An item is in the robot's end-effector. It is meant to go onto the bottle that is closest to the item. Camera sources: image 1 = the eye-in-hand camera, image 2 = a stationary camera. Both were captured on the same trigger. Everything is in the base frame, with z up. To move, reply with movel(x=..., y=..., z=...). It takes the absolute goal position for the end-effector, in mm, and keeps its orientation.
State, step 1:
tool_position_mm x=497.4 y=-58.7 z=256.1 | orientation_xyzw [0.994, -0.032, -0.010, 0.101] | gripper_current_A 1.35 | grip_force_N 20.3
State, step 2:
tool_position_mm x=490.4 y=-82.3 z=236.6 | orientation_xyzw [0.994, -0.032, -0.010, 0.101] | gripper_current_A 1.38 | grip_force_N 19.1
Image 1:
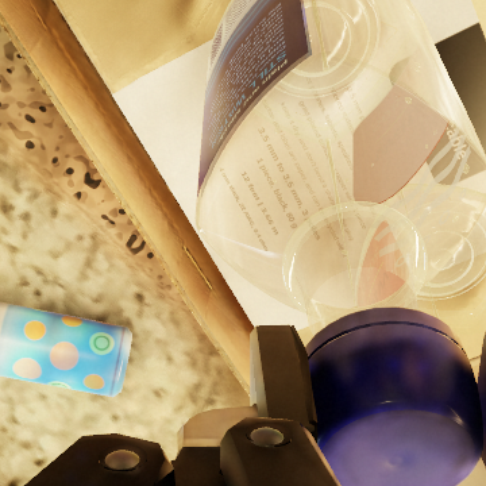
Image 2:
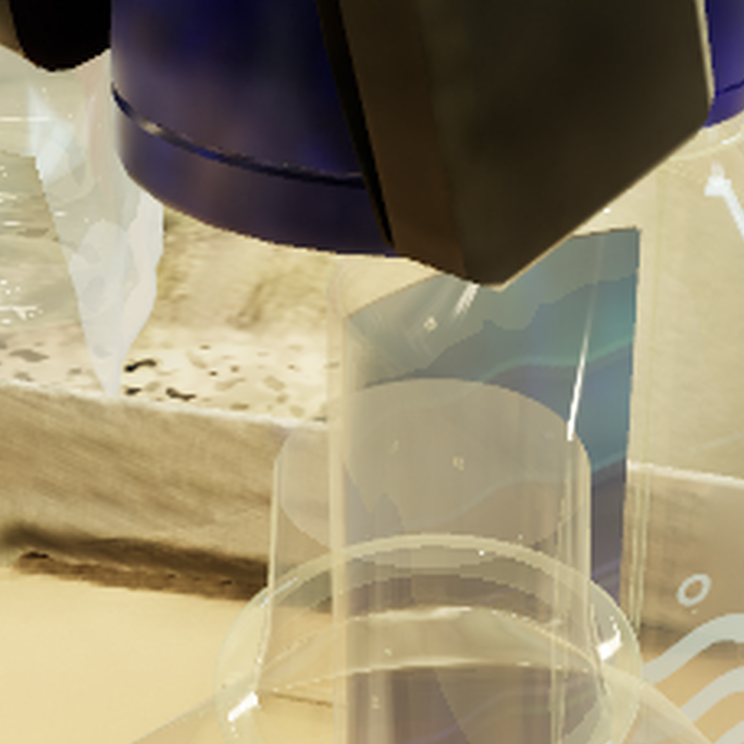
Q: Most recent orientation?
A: [0.994, -0.032, -0.010, 0.101]

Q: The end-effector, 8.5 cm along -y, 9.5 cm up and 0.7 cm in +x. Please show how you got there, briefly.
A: Now at x=490.4 y=-82.3 z=236.6
Move by x=7.0 y=-85.0 z=95.0
x: 490.4 + 7.0 = 497.4
y: -82.3 - 85.0 = -167.3
z: 236.6 + 95.0 = 331.6
Answer: movel(x=497.4, y=-167.3, z=331.6)

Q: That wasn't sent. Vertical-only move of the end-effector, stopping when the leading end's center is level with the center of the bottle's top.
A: movel(x=490.4, y=-82.3, z=209.5)

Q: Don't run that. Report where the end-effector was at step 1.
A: x=497.4 y=-58.7 z=256.1
